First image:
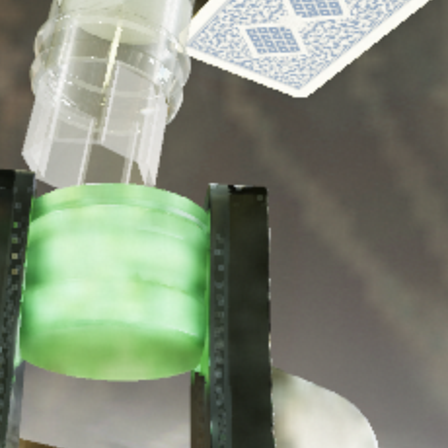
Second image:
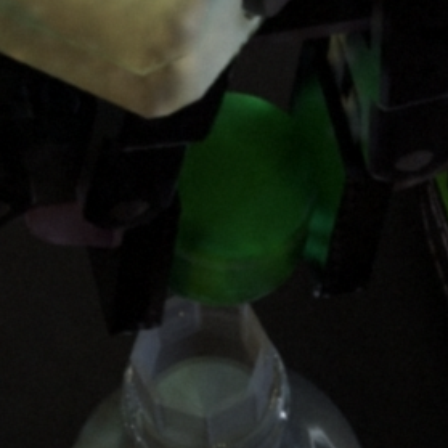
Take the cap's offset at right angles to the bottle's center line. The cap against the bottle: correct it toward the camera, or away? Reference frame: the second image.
toward the camera
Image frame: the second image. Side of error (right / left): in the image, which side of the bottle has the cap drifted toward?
Right
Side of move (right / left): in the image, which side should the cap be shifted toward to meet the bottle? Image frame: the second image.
Left
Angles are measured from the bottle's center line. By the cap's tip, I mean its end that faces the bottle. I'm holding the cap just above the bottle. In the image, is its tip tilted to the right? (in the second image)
No
